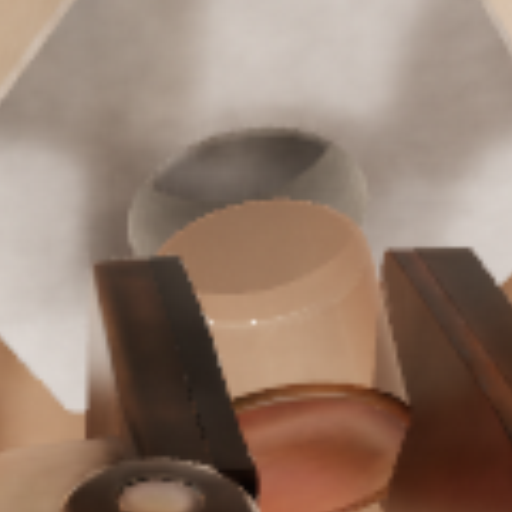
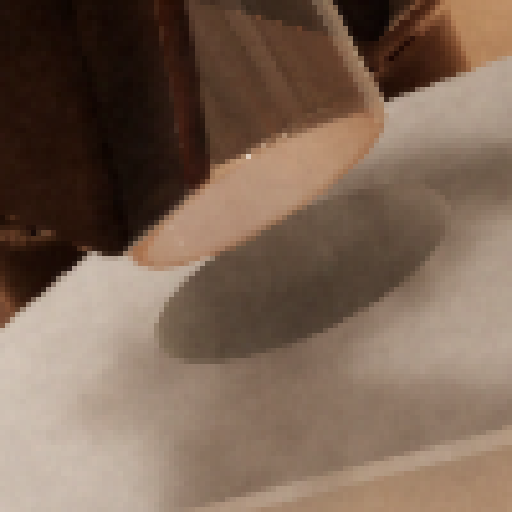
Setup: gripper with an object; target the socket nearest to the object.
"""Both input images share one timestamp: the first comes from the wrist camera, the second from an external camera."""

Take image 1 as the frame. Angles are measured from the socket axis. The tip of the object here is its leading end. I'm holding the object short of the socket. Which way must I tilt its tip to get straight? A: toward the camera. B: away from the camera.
B

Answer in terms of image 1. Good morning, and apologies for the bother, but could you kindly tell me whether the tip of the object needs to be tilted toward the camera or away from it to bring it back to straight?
Away

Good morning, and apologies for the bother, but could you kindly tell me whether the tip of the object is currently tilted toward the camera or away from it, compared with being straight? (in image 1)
Toward
